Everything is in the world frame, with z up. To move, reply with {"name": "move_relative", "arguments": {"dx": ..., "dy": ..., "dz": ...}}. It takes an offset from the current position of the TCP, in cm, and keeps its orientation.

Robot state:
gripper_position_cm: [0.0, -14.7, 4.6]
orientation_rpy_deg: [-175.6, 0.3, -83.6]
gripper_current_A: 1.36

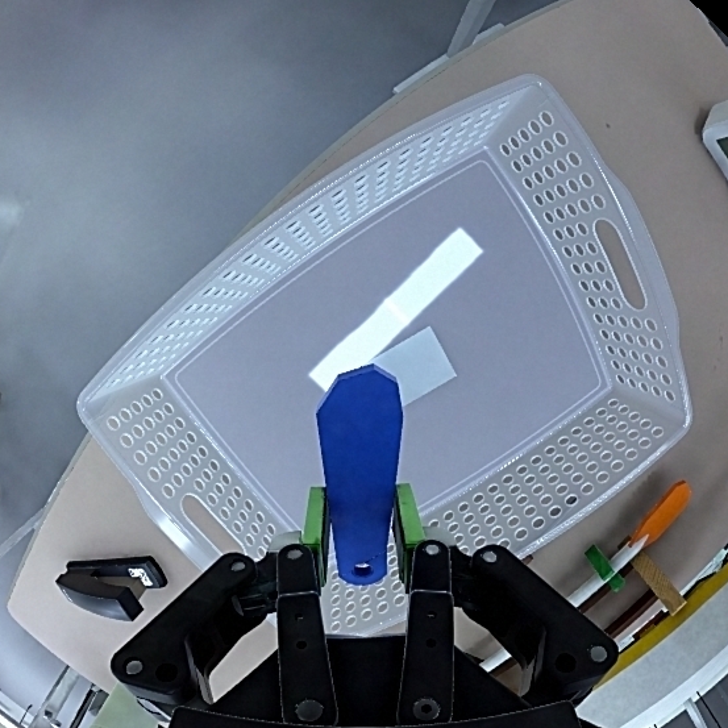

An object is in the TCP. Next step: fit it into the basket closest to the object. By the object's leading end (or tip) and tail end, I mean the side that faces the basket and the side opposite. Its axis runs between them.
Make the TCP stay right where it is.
{"name": "move_relative", "arguments": {"dx": 0.0, "dy": 0.0, "dz": 0.0}}
